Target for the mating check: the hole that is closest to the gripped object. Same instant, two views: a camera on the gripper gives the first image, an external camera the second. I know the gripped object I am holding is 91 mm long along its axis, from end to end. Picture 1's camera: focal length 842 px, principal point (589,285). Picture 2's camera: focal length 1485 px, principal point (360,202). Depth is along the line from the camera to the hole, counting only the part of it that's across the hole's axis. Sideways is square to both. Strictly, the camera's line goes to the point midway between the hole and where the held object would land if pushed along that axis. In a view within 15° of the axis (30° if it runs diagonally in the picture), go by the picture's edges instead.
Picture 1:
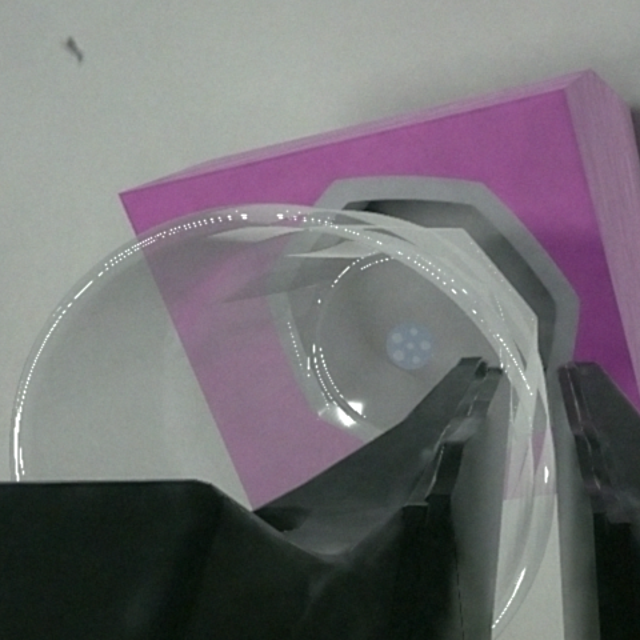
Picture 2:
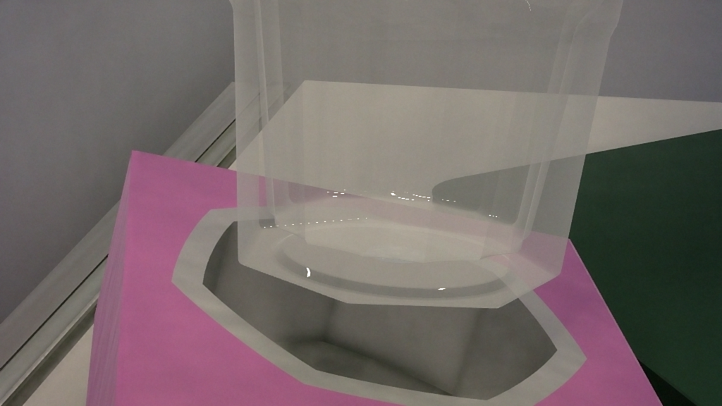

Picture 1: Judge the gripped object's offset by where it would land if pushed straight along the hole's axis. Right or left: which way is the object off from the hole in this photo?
It's off to the right.

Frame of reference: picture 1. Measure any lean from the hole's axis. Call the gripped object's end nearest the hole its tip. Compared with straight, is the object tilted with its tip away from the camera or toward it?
It's tilted with its tip away from the camera.
